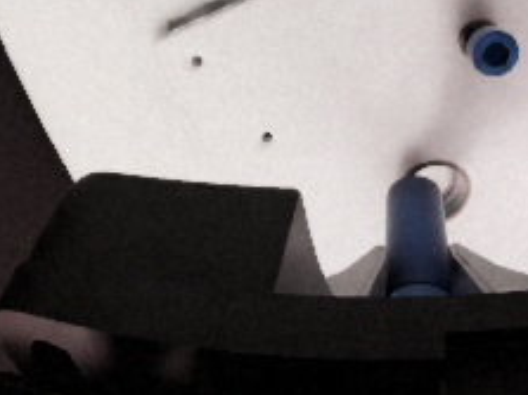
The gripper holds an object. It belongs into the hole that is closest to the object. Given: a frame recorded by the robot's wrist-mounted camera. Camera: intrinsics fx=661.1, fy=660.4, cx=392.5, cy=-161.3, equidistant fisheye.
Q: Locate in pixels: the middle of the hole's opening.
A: (435, 192)
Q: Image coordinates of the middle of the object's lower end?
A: (414, 197)
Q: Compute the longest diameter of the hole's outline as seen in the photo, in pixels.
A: 62 px
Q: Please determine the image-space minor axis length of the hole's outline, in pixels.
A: 53 px
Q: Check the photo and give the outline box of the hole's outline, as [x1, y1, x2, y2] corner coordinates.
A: [405, 165, 465, 219]
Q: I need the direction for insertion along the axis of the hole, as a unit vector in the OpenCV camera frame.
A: [-0.11, 0.10, 0.99]
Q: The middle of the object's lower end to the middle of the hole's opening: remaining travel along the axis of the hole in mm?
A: 9.8 mm
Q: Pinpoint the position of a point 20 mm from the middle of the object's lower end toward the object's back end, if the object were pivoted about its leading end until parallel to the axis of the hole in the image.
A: (425, 229)
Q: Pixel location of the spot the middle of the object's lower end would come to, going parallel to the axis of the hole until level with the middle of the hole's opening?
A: (409, 184)
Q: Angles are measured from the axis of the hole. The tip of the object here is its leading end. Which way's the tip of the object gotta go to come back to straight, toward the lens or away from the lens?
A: Away
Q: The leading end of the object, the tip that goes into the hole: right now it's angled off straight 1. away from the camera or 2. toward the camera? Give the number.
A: 2
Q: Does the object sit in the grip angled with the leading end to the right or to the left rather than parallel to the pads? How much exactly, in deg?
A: 0.0°
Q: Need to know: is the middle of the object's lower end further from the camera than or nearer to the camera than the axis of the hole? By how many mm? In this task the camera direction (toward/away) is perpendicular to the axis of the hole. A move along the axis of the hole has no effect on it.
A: Nearer, 6.0 mm
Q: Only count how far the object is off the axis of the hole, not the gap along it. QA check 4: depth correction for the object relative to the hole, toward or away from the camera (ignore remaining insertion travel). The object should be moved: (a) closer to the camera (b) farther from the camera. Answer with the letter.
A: b
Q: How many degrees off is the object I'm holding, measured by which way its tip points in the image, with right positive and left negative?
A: 8.4°
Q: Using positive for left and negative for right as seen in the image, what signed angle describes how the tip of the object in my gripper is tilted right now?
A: -8.4°
